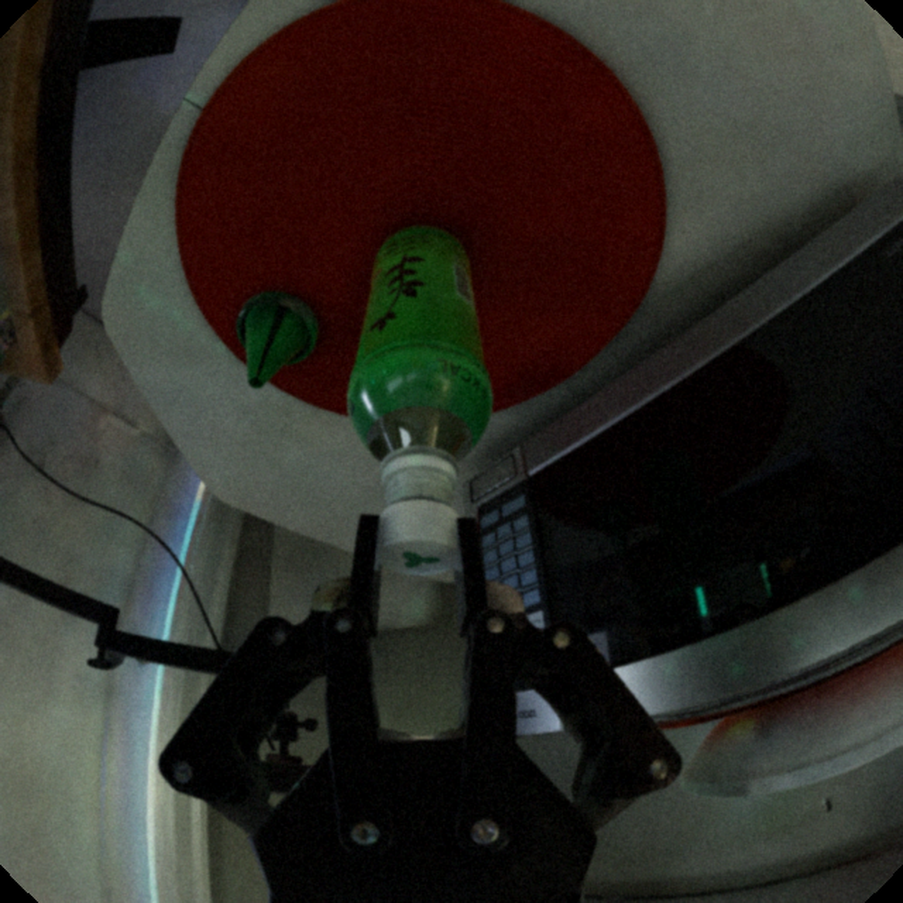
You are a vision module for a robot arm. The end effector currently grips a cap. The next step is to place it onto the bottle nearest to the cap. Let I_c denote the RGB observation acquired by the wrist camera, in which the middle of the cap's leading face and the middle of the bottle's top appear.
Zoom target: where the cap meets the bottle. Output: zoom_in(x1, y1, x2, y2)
zoom_in(340, 460, 490, 610)
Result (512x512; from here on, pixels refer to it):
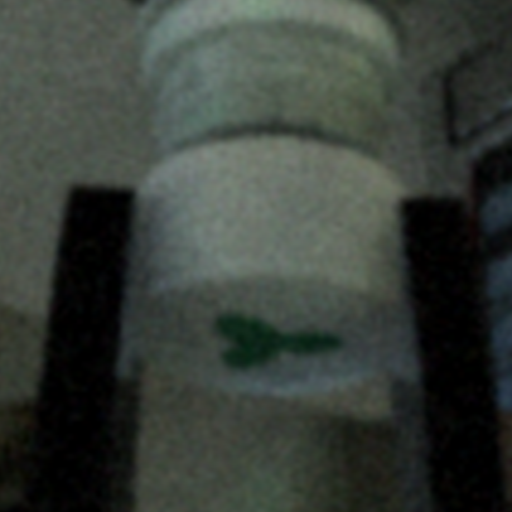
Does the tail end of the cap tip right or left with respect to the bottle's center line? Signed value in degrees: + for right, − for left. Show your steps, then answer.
Leading end at (271, 207)
10 mm back along its center line: (270, 289)
If it were straight, that would be at (271, 290)
The difference has a component of 1.2 px left
At about 9.5 px/mm, that's 1.2 / 9.5 = 0.1 mm
Its tail end leans asin(0.1 / 10) = 1° that way, so its leading end points right
Answer: -1
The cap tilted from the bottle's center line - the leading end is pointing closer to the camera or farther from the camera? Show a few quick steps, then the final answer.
If it were straight, the cap would be seen about 62° from end-on
It's seen about 60° from end-on
Its tail end leans 62 - 60 = 2° closer to the camera, so its leading end points farther from the camera
Answer: farther
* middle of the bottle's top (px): (272, 177)
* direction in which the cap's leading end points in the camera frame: [-0.04, -0.77, 0.64]
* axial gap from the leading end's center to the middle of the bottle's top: 5.6 mm
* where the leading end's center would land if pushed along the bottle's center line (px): (270, 163)
